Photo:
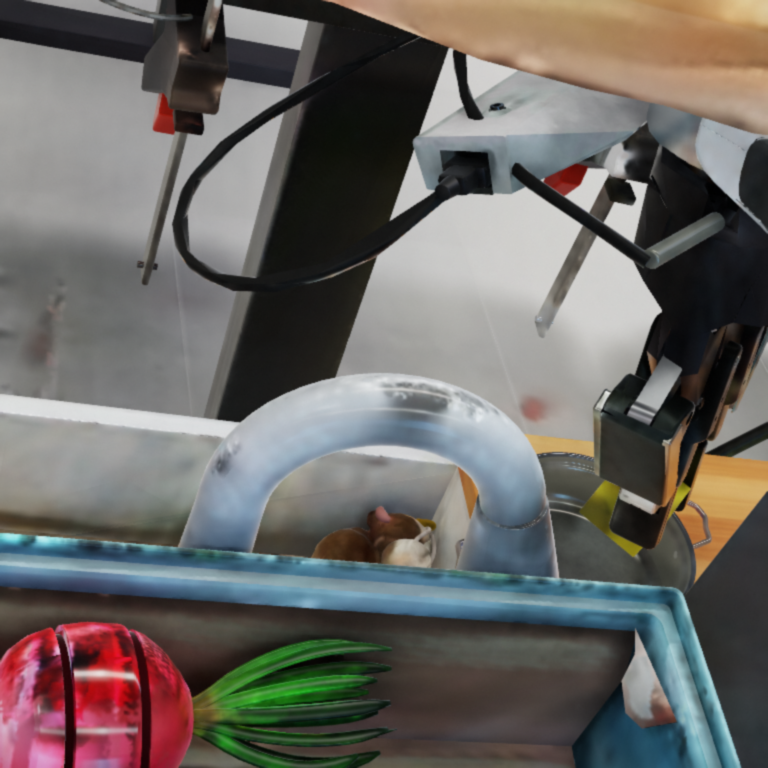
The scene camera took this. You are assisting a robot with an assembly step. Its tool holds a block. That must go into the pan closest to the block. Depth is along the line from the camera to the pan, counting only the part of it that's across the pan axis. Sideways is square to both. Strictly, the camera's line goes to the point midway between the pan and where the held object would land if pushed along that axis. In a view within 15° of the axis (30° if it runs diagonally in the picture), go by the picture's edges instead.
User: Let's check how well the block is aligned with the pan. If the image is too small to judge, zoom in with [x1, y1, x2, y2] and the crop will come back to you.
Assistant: [438, 340, 768, 670]
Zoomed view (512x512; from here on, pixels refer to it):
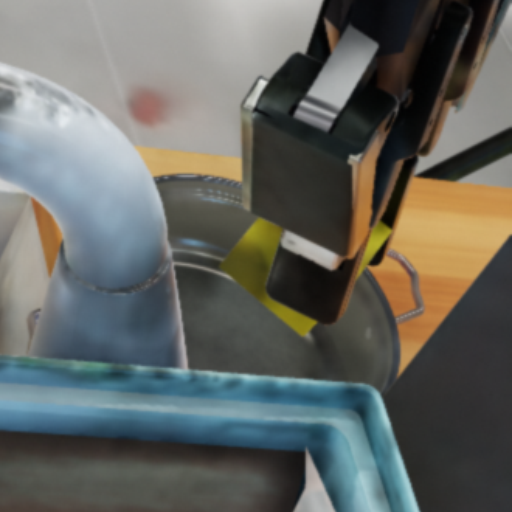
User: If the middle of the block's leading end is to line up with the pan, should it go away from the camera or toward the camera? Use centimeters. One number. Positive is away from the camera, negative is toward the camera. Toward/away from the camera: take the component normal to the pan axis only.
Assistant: 0.52
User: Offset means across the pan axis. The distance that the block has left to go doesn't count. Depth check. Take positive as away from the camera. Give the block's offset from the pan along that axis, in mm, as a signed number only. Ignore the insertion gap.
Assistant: -5.2
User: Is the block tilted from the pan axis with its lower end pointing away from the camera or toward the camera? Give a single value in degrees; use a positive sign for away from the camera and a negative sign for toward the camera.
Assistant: 0
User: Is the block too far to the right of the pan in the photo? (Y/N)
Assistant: Y
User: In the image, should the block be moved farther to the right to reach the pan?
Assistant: No
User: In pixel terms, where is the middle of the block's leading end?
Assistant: [279, 277]
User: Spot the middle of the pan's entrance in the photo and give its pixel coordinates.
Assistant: [243, 297]
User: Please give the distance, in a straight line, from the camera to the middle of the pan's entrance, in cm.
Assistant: 63.2 cm
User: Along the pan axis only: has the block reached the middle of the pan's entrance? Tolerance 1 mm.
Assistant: no
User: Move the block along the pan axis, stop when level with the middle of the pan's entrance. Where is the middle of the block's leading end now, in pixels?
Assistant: [254, 318]
